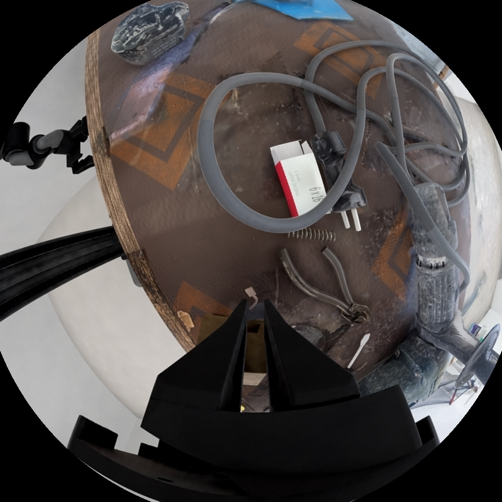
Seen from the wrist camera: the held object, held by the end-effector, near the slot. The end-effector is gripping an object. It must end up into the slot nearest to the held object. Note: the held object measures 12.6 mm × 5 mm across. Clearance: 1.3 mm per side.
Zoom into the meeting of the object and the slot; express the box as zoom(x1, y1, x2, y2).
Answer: zoom(200, 270, 300, 370)
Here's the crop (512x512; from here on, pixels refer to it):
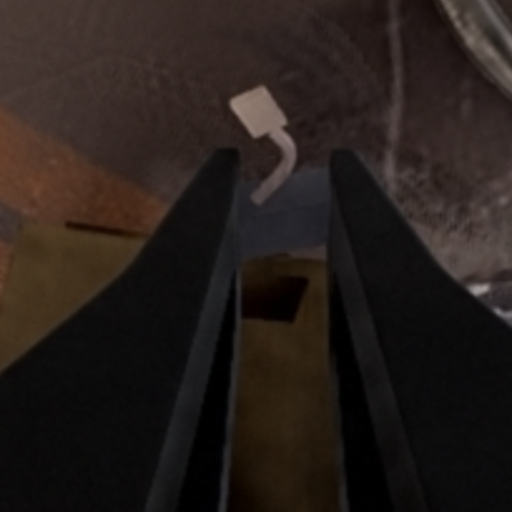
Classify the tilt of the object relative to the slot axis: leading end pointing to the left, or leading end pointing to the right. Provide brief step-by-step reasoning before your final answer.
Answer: Leading end at (284, 236)
20 mm back along its center line: (279, 142)
If it were straight, that would be at (312, 135)
The difference has a component of 29.7 px to the left
At about 9.23 px/mm, that's 29.7 / 9.23 = 3.2 mm
Its back end leans asin(3.2 / 20) = 9° that way, so its leading end points to the right
Final answer: right
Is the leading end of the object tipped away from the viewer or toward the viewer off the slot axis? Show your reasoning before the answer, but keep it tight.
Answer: Leading end at (284, 236)
20 mm back along its center line: (279, 142)
If it were straight, that would be at (312, 135)
The difference has a component of 13.0 px toward the viewer
At about 6.93 px/mm, that's 13.0 / 6.93 = 1.9 mm
Its back end leans asin(1.9 / 20) = 5° that way, so its leading end points away from the viewer
Final answer: away
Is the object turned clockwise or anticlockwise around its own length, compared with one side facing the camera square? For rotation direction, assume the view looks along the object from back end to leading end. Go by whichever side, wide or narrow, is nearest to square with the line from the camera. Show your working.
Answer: Across its leading end, its midline runs from (235, 245) to (332, 227)
Square to the camera, that would run from (234, 238) to (333, 233)
So it's rolled about 10° anticlockwise
Final answer: anticlockwise
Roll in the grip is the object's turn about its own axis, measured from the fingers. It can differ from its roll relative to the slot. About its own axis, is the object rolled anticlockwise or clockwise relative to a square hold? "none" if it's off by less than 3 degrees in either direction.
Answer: anticlockwise
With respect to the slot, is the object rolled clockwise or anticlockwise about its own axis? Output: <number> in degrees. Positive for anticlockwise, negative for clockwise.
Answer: 14
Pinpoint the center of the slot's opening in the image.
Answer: (253, 295)
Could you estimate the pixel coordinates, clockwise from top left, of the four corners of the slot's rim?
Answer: (200, 266), (309, 277), (308, 324), (196, 312)
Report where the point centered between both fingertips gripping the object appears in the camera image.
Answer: (284, 186)
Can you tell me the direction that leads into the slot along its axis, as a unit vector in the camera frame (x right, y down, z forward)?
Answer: [-0.14, 0.80, 0.58]
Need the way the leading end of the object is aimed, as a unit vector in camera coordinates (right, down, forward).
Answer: [0.04, 0.78, 0.63]
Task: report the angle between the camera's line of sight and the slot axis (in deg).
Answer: 31
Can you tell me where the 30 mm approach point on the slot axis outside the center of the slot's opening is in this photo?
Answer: (288, 162)
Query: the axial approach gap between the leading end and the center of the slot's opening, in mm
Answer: 15.2
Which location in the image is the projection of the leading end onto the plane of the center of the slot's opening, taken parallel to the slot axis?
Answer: (266, 296)
